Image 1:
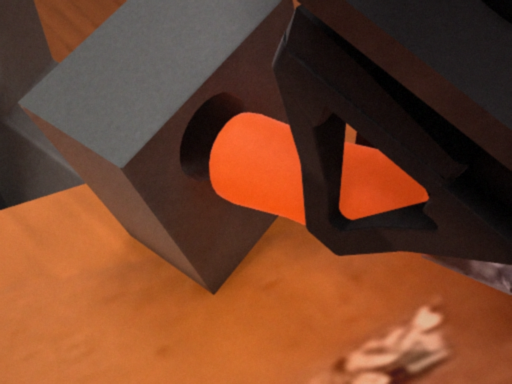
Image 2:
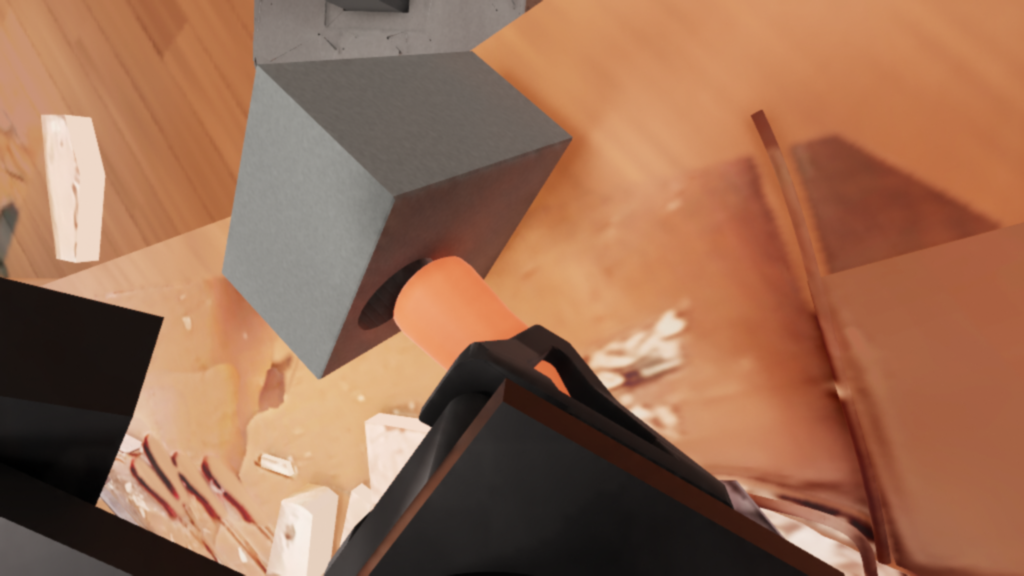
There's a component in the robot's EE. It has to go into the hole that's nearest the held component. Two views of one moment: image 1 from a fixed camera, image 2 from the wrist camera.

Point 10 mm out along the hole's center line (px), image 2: (416, 314)
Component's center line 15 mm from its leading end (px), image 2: (453, 315)
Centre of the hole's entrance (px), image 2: (397, 294)
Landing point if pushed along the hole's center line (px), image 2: (418, 280)

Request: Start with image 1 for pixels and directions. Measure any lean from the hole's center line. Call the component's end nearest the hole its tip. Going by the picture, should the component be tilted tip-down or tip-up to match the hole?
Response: tip-up
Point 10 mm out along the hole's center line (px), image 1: (235, 148)
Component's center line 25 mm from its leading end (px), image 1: (289, 172)
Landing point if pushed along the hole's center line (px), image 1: (226, 150)
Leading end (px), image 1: (234, 154)

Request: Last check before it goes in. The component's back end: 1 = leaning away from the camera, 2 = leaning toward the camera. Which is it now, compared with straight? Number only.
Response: 2

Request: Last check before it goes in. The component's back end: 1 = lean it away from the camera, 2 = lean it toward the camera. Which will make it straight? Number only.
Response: 1
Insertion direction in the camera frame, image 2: [-0.71, -0.68, 0.19]
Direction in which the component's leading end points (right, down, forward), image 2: [-0.69, -0.63, 0.34]
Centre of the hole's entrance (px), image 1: (215, 138)

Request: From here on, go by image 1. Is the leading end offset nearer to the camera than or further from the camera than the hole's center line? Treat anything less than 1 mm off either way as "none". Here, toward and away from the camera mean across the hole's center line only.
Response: Further

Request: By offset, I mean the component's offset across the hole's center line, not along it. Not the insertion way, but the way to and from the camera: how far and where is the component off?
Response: 10.2 mm too far from the camera
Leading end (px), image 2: (426, 288)

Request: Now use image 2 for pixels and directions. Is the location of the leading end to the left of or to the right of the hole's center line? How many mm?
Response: 8.9 mm right

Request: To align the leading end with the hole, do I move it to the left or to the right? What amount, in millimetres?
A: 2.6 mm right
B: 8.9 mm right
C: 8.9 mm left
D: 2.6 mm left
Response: C
